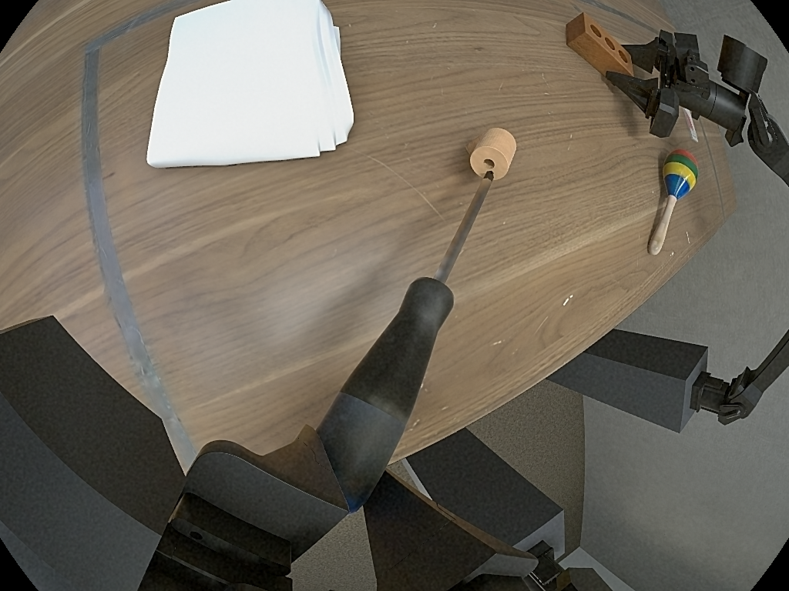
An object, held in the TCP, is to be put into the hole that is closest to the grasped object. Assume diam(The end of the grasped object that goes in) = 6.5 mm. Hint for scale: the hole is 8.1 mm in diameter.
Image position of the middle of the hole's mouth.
(488, 163)

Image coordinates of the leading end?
(491, 171)

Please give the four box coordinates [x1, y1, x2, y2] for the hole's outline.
[483, 158, 494, 168]

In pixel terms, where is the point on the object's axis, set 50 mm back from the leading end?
(471, 215)

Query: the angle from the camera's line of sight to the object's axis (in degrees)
35 deg

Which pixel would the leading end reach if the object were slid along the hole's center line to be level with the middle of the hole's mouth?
(491, 171)

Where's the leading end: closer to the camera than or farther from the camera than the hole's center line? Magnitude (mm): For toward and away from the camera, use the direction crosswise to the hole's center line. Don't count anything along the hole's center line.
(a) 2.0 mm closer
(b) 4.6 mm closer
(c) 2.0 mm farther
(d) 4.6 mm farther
d

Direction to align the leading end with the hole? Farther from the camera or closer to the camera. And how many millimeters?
closer, 4.6 mm

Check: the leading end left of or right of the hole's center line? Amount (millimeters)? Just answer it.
right, 4.1 mm

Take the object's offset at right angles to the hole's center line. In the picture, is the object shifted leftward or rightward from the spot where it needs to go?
It's shifted rightward.

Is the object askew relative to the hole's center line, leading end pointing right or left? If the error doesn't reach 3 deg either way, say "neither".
neither
